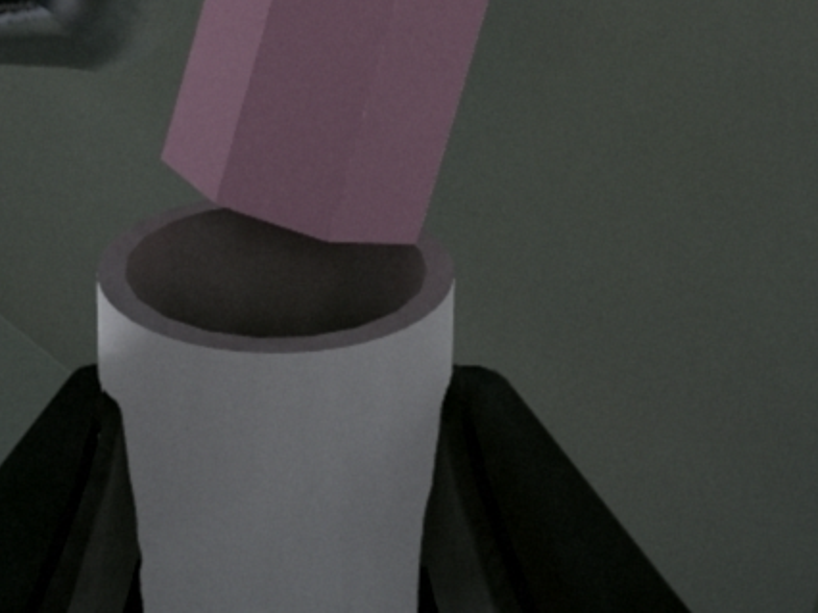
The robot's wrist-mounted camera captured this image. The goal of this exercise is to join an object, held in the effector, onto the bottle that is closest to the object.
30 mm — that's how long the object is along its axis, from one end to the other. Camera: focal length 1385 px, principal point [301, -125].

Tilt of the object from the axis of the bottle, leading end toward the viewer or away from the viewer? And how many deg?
Toward, 7 degrees

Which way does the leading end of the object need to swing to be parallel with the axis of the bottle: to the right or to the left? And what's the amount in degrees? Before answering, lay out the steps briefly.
Leading end at [276, 263]
20 mm back along its center line: [274, 536]
If it were straight, that would be at [197, 542]
The difference has a component of 73.4 px to the right
At about 14.7 px/mm, that's 73.4 / 14.7 = 5.0 mm
Its tail end leans asin(5.0 / 20) = 14° that way, so its leading end points to the left
Answer: Right, 14 degrees

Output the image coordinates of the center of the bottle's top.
[296, 188]

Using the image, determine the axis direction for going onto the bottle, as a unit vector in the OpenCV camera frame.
[0.27, -0.96, -0.07]

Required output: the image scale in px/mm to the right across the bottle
15.1

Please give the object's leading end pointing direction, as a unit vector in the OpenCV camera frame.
[0.01, -0.99, -0.17]

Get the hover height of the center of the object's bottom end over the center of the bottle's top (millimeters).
5.2 mm

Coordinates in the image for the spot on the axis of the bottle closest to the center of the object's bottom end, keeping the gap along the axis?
[276, 262]

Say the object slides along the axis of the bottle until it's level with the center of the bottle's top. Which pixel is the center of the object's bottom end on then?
[297, 188]
